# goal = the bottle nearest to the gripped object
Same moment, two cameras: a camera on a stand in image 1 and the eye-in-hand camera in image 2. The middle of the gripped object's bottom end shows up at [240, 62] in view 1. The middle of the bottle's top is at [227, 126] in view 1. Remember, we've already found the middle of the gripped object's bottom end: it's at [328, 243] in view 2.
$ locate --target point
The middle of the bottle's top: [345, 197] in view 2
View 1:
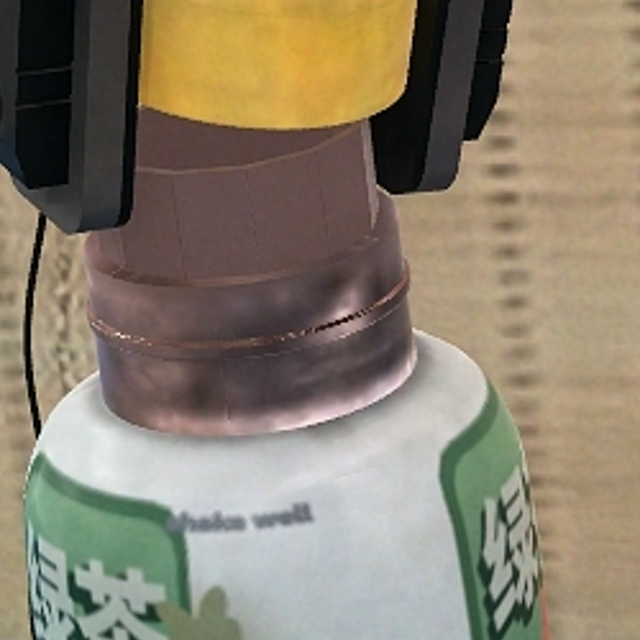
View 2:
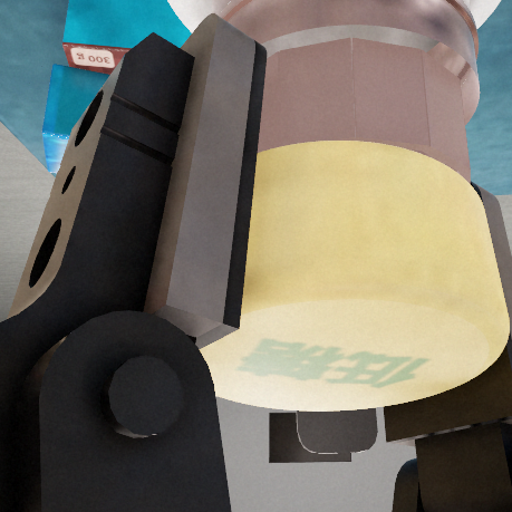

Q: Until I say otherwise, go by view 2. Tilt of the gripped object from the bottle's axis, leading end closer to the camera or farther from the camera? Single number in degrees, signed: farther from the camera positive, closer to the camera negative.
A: 14
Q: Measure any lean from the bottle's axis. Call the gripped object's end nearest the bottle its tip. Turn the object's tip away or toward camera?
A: toward
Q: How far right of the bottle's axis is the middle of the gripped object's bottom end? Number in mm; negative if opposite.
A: -2.5
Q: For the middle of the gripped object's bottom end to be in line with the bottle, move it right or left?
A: right
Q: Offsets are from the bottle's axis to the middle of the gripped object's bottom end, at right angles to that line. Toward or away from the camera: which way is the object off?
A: Toward the camera
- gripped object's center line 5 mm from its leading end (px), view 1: [245, 24]
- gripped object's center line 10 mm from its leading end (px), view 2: [332, 312]
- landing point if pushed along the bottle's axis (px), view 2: [327, 192]
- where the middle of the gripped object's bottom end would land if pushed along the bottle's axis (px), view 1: [248, 120]
